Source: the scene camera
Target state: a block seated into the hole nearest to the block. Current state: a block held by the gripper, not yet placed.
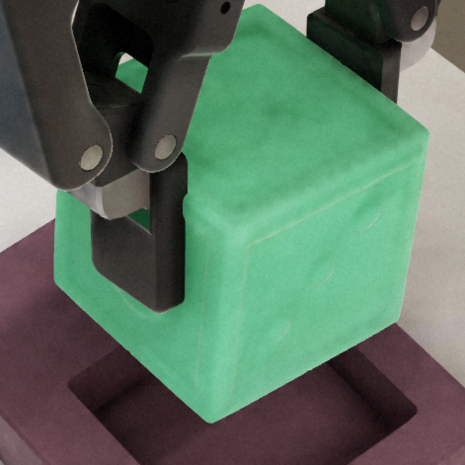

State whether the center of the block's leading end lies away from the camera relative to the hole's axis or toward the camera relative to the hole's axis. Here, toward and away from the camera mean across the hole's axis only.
away

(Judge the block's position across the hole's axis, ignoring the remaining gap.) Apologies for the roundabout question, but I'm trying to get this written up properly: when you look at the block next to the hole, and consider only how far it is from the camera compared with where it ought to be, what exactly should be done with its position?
Move it closer to the camera

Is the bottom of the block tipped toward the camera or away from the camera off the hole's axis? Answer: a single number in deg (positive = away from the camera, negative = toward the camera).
-10

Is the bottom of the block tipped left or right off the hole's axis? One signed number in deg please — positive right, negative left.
-6

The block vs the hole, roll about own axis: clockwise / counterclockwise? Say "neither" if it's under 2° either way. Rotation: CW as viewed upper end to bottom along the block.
neither
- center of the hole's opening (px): [241, 396]
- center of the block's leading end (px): [225, 302]
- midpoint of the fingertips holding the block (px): [244, 242]
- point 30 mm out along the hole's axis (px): [237, 317]
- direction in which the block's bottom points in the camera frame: [-0.05, 0.75, 0.66]
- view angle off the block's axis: 47°
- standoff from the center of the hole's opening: 34.3 mm
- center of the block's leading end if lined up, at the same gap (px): [237, 305]
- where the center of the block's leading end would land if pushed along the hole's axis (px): [230, 393]
